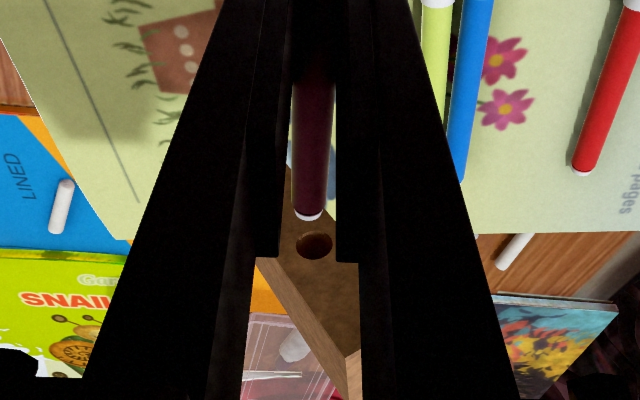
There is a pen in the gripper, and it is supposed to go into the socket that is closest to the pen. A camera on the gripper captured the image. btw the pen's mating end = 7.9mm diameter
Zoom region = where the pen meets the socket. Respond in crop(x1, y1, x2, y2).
crop(230, 100, 410, 280)
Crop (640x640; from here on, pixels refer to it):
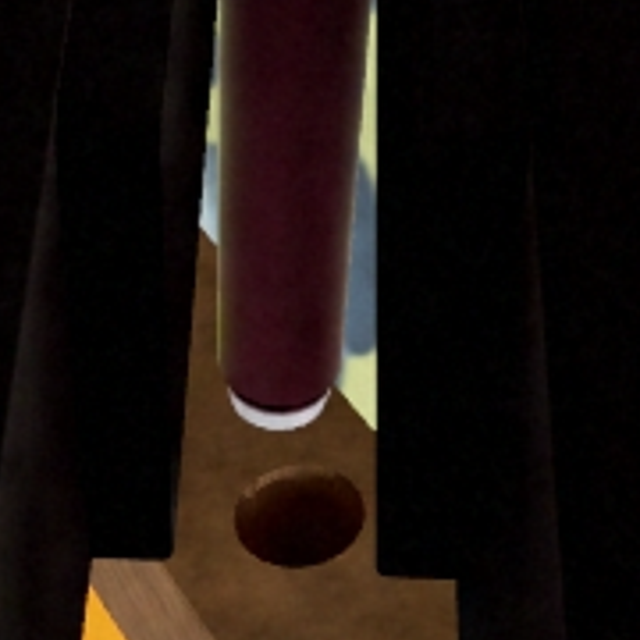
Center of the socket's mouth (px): (299, 515)
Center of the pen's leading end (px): (277, 403)
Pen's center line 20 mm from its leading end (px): (287, 193)
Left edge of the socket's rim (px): (233, 524)
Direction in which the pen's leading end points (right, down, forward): [-0.04, 0.63, 0.78]
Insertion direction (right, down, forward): [0.08, 0.69, 0.72]
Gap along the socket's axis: 11.8 mm
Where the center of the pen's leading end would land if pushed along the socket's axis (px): (293, 516)
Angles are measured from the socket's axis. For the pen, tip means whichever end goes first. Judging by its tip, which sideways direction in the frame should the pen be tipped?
Right
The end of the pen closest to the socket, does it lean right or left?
It leans left.
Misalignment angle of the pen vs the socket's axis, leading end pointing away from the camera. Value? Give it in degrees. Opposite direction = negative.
5.7
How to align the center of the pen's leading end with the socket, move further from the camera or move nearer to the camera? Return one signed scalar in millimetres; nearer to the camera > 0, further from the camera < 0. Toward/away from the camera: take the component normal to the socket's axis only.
-0.1
